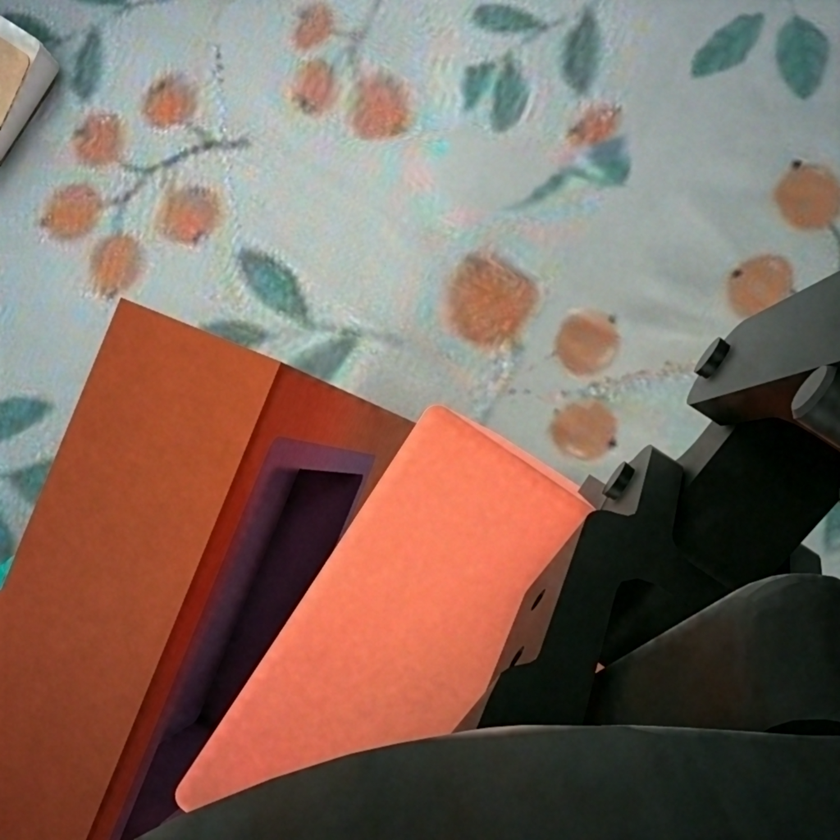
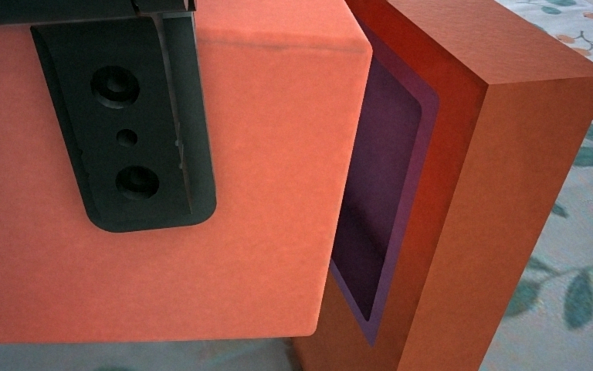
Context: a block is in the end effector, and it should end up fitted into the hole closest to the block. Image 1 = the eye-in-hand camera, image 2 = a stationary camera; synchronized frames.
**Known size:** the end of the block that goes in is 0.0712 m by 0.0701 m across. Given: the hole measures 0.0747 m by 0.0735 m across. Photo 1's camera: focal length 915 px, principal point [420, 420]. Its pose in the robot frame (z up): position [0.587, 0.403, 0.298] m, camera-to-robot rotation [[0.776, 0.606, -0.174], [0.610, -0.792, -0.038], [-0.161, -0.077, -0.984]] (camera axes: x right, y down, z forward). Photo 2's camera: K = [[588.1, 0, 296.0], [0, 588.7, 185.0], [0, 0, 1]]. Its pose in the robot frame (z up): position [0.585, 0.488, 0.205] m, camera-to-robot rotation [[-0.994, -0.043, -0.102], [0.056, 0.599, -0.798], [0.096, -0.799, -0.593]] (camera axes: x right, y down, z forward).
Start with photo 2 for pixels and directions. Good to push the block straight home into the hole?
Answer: Not yet. Tilt the block's tail end 7.8° down in the image and 9.1° towards the camera, pivoting on its leading end. Move the block 7.5 mm down in the image and 34.0 mm away from the camera. Then guide it straight in.
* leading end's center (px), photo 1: [357, 577]
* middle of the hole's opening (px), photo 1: [260, 633]
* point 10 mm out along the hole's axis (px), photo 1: [302, 652]
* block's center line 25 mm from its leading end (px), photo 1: [470, 659]
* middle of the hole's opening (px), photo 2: [337, 152]
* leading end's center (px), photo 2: [314, 126]
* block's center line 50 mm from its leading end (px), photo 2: [97, 117]
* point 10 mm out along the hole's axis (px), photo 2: [307, 155]
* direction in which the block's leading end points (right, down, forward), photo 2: [0.99, 0.02, 0.17]
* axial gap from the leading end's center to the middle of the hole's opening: 19.4 mm
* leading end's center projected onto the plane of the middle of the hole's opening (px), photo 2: [387, 119]
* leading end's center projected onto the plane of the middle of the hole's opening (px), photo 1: [263, 535]
